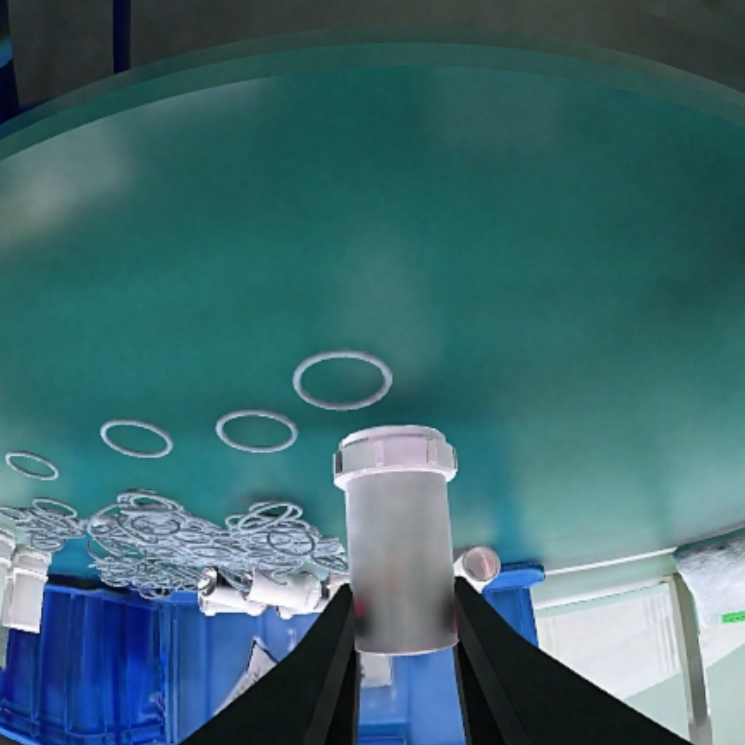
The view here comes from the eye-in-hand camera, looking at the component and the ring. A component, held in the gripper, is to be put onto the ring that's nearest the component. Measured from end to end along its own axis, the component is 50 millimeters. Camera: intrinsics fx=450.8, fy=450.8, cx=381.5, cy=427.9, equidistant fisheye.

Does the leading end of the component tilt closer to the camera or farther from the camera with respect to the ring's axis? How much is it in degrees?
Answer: Closer, 11°
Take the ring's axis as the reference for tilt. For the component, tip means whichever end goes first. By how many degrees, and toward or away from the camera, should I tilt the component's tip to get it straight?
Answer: 11 degrees, away from the camera.
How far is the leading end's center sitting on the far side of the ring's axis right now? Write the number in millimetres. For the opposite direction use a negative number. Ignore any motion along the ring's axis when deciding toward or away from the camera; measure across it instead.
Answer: 10.7
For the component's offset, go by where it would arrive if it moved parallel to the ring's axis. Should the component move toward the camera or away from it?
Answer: toward
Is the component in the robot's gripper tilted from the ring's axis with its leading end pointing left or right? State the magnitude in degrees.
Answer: 0°
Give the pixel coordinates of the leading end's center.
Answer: (392, 441)
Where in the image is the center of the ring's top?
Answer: (342, 384)
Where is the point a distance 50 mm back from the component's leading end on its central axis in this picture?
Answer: (406, 644)
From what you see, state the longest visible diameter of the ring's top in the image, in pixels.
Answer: 100 px
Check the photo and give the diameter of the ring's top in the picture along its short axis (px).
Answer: 58 px
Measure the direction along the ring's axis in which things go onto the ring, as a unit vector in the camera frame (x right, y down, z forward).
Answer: [-0.06, -0.87, 0.49]
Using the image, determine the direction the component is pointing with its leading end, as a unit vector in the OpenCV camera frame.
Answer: [-0.06, -0.95, 0.31]
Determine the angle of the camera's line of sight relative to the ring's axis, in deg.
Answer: 55°
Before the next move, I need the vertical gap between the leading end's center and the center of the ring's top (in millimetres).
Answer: 10.5 mm
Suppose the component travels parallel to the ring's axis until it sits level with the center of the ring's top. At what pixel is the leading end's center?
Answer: (389, 405)
